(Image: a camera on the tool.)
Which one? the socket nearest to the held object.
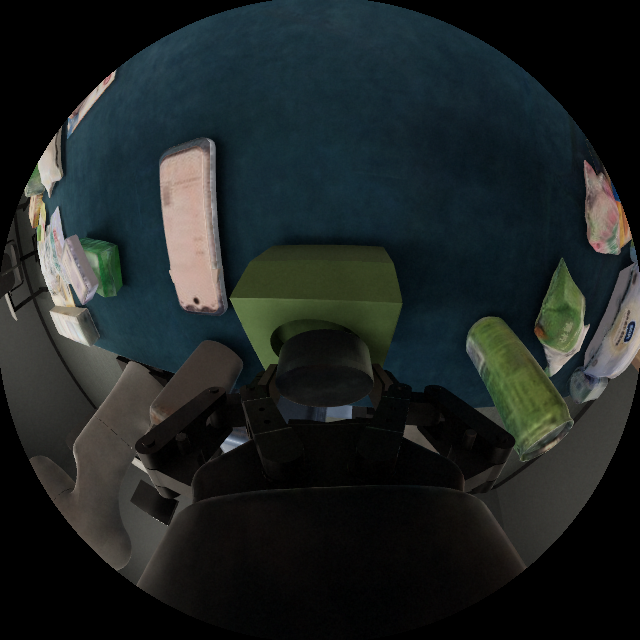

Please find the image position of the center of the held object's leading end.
(324, 358)
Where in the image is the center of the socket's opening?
(317, 350)
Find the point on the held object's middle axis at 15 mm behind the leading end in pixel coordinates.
(324, 377)
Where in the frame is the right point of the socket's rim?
(364, 356)
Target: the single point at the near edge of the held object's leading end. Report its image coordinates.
(328, 328)
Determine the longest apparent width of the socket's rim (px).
96
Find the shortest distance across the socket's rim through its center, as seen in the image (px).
52
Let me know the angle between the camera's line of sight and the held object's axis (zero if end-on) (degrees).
56
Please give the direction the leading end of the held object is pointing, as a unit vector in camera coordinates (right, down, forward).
[0.00, -0.72, 0.69]
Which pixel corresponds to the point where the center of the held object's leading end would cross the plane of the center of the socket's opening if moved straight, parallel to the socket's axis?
(325, 350)
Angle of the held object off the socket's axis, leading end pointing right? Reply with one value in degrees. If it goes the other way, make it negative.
-6
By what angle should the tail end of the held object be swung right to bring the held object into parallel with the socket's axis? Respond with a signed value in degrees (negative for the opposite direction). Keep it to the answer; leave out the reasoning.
-6
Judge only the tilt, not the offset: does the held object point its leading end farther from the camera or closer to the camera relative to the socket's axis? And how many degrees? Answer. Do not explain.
3 degrees farther
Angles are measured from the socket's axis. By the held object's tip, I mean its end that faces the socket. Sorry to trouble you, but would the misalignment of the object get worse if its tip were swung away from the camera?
Yes
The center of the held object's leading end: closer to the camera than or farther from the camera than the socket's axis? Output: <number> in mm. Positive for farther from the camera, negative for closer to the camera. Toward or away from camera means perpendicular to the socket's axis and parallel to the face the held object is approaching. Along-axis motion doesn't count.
-1.2
